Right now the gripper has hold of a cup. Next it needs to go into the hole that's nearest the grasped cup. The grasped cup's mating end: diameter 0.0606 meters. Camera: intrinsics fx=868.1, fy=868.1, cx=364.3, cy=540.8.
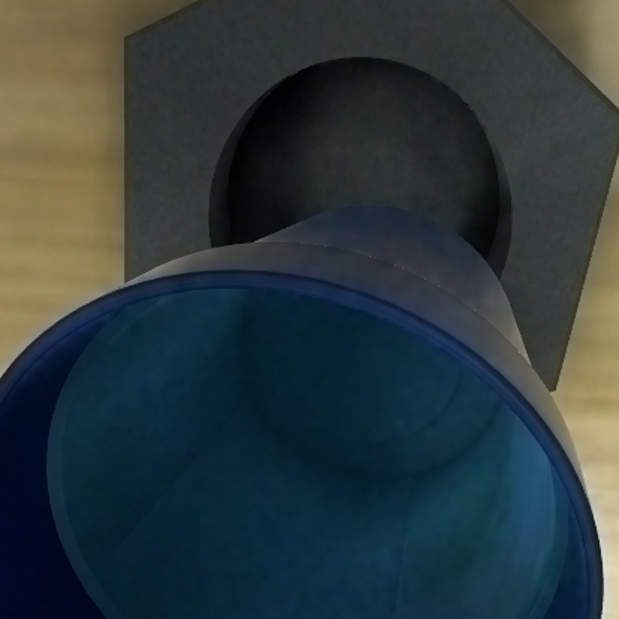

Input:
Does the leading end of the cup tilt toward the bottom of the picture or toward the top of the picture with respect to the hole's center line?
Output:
up

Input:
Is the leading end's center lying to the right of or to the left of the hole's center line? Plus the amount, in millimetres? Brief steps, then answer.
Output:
Leading end at (373, 352), hole at (359, 230)
Gap along the axis ≈ 21.9 mm
Pushed straight in, it lands at (375, 320)
Its miss has a component of 15.6 px to the right
Scale that way ≈ 4.73 px/mm
Offset = 15.6 / 4.73 = 3.3 mm
=> right, 3.3 mm

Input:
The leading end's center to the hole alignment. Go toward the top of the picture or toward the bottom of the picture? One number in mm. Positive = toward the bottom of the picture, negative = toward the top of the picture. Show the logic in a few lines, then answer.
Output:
Leading end at (373, 352), hole at (359, 230)
Gap along the axis ≈ 21.9 mm
Pushed straight in, it lands at (375, 320)
Its miss has a component of 90.1 px toward the bottom of the picture
Scale that way ≈ 4.81 px/mm
Offset = 90.1 / 4.81 = 18.7 mm
=> -18.7

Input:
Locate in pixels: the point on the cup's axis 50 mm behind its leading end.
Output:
(322, 470)

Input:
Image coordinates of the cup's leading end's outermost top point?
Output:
(373, 203)

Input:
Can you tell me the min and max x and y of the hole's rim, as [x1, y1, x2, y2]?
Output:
[208, 57, 512, 375]

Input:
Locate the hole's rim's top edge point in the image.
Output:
(359, 56)

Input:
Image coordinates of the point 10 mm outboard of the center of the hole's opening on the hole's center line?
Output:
(357, 240)

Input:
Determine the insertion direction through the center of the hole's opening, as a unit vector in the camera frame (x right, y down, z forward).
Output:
[0.03, -0.50, 0.86]

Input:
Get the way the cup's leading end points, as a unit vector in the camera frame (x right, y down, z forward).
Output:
[0.16, -0.53, 0.83]

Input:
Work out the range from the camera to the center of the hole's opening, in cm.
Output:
19.0 cm
